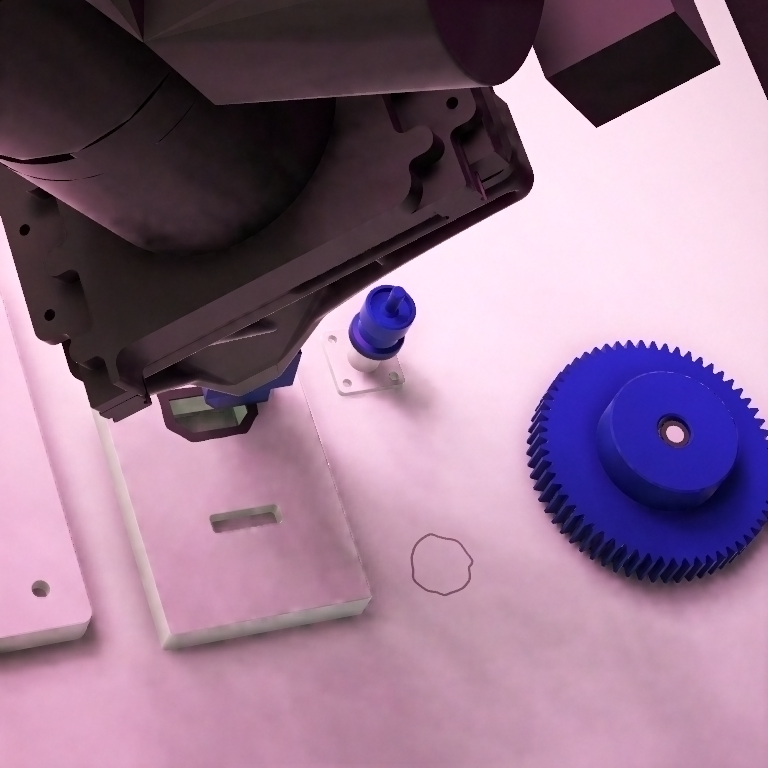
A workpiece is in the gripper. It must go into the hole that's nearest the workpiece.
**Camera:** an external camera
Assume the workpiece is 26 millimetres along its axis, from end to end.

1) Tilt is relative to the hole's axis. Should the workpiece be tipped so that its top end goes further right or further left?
right

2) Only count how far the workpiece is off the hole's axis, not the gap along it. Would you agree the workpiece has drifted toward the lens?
No

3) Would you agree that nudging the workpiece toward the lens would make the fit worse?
No

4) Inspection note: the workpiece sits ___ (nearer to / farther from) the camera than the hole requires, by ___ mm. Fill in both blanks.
Farther from, 7 mm

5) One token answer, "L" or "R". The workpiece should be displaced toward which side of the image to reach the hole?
L

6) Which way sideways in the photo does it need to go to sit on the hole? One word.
left

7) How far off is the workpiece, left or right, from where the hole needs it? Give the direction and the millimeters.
4 mm right

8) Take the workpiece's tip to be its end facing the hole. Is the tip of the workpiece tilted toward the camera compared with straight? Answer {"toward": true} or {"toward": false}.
{"toward": false}

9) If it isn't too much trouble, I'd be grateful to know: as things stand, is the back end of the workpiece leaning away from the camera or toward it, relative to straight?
Toward
